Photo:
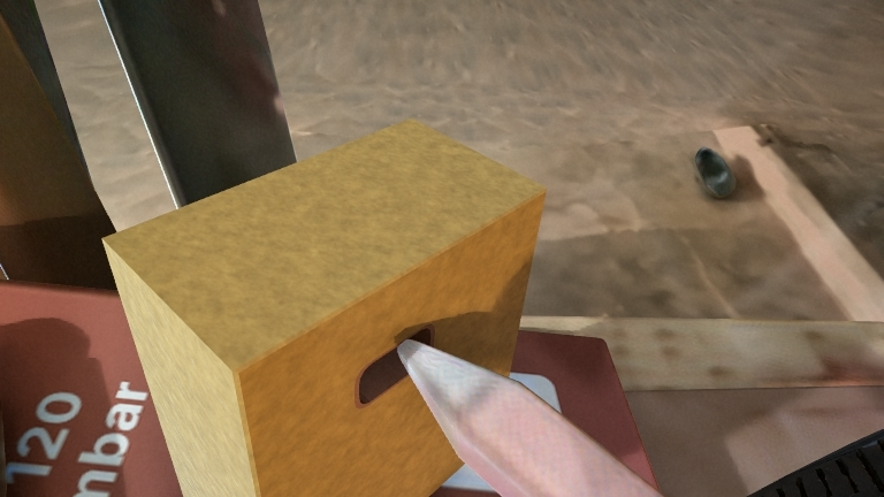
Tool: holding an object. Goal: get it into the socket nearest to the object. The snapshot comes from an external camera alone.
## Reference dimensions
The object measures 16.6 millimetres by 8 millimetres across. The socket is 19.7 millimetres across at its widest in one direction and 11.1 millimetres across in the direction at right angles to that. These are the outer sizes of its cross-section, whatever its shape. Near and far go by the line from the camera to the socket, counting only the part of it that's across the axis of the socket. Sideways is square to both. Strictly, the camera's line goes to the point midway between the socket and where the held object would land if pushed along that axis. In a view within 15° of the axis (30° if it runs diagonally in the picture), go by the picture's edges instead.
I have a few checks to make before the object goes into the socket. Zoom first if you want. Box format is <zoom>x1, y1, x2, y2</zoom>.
<zoom>220, 97, 620, 497</zoom>
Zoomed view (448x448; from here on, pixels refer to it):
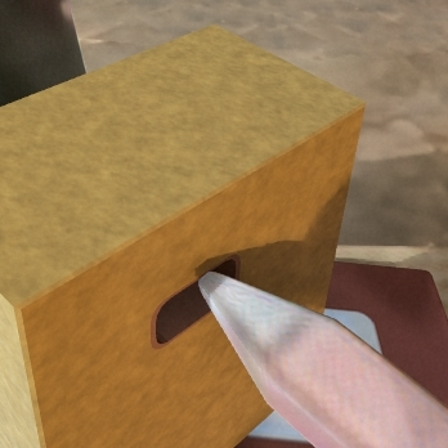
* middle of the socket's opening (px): (197, 300)
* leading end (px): (203, 277)
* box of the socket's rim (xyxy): [155, 260, 236, 343]
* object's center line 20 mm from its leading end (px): (293, 353)
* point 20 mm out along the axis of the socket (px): (279, 367)
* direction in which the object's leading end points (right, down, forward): [-0.73, -0.53, 0.43]
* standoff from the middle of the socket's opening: 4 mm
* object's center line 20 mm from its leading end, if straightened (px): (292, 347)
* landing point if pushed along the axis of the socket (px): (189, 266)
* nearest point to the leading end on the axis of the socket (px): (210, 311)
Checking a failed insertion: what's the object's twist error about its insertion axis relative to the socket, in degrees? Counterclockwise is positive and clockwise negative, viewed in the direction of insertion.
8°
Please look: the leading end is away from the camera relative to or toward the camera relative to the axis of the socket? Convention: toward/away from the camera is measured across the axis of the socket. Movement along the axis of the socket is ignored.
toward
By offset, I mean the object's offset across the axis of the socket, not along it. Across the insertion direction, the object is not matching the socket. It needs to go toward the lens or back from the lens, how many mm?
Back from the lens, 10 mm.
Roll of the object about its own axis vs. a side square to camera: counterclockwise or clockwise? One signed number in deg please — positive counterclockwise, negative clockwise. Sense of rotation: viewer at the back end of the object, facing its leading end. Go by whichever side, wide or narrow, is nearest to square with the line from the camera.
-25
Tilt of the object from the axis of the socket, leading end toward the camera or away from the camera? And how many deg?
6° toward
